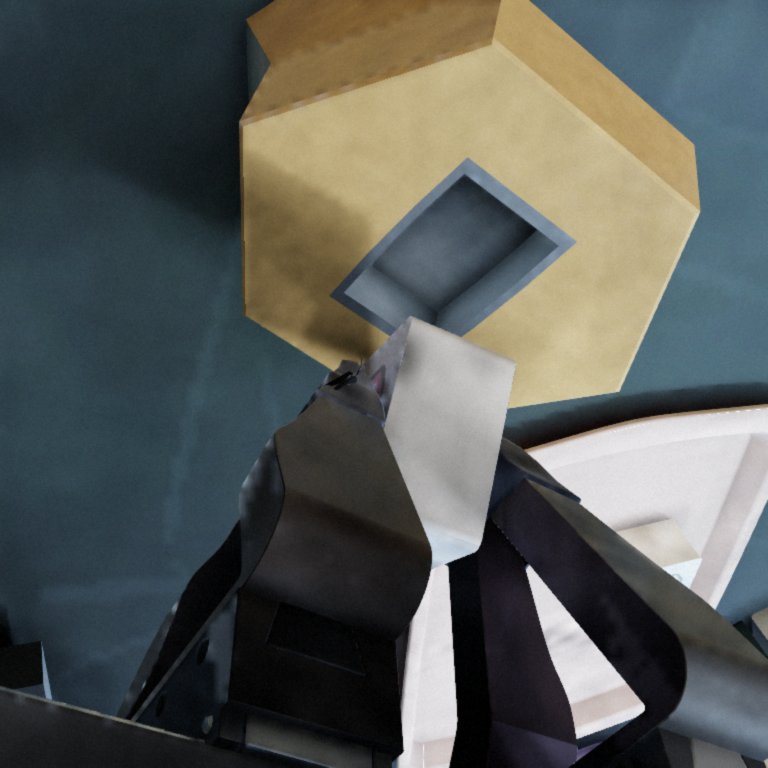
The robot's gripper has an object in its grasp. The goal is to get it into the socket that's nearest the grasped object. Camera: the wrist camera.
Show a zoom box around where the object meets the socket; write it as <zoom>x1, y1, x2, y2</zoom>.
<zoom>240, 110, 650, 520</zoom>
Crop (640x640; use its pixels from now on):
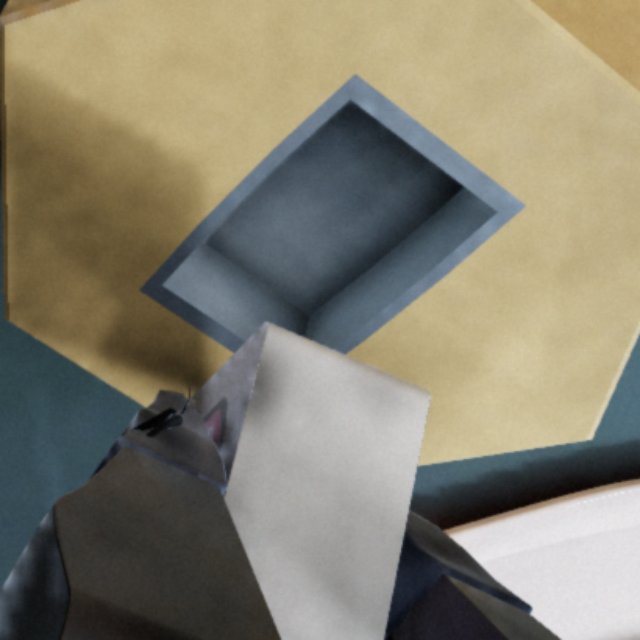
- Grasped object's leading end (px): (287, 408)
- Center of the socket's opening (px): (321, 250)
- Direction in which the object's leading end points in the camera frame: [0.23, -0.87, 0.44]
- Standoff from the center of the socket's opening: 13.4 mm
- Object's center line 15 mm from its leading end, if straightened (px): (267, 498)
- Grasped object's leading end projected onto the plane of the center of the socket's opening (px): (302, 335)
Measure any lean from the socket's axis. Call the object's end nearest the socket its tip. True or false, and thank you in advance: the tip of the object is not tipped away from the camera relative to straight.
True
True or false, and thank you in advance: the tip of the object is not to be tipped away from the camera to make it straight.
False
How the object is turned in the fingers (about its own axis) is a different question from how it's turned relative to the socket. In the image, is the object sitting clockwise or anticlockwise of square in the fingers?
anticlockwise
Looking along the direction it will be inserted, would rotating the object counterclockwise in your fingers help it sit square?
No
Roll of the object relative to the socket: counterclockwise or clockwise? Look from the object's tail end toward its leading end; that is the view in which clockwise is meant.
Counterclockwise
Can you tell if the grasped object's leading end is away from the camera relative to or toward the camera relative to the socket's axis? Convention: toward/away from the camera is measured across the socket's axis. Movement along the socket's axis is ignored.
Away
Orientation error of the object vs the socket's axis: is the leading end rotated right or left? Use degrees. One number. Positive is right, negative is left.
+1
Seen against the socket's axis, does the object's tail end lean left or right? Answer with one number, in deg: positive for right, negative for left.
-1
